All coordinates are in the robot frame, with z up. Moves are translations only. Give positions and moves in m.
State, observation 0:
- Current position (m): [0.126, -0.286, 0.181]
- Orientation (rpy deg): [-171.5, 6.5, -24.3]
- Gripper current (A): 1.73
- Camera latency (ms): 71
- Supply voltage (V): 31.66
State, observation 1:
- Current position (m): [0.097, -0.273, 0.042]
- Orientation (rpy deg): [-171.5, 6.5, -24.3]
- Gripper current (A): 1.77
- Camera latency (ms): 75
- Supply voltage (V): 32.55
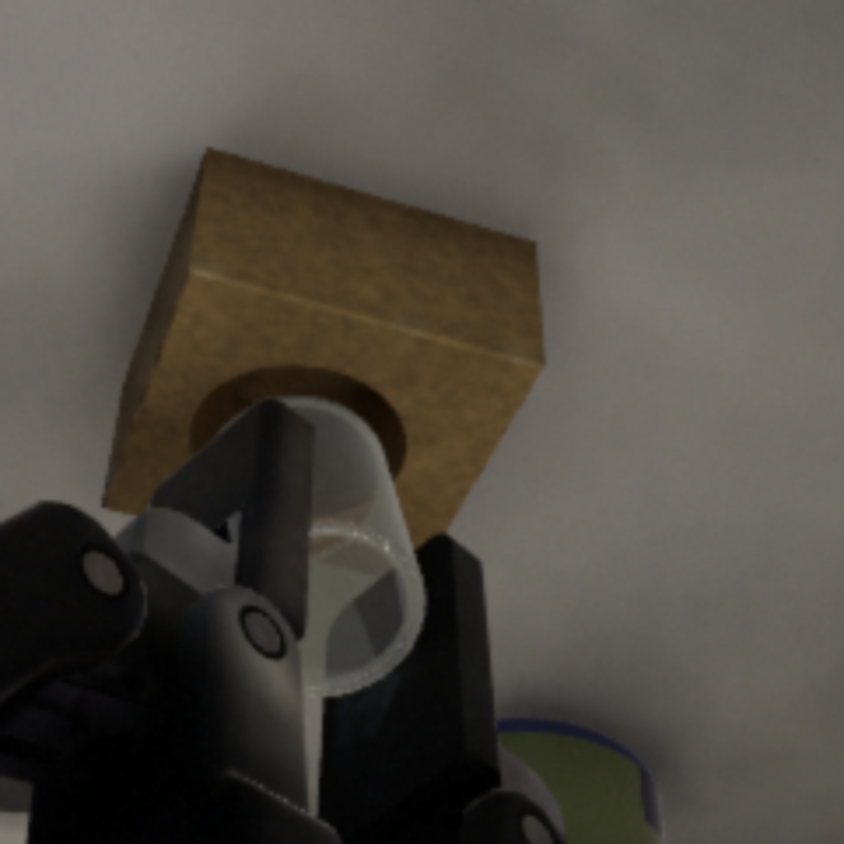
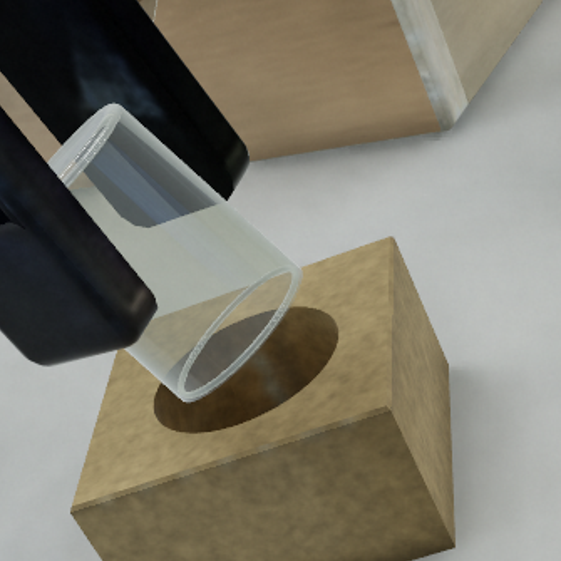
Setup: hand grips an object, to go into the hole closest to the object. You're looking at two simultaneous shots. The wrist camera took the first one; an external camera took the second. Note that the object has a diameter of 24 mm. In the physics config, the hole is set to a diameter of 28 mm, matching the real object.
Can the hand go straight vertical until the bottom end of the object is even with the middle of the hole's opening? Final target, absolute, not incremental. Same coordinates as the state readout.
[0.097, -0.273, 0.037]

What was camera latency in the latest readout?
75 ms

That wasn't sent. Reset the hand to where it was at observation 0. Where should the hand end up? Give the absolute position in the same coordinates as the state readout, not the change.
[0.126, -0.286, 0.181]

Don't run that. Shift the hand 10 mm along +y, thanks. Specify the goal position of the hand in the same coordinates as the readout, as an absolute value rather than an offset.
[0.097, -0.263, 0.042]
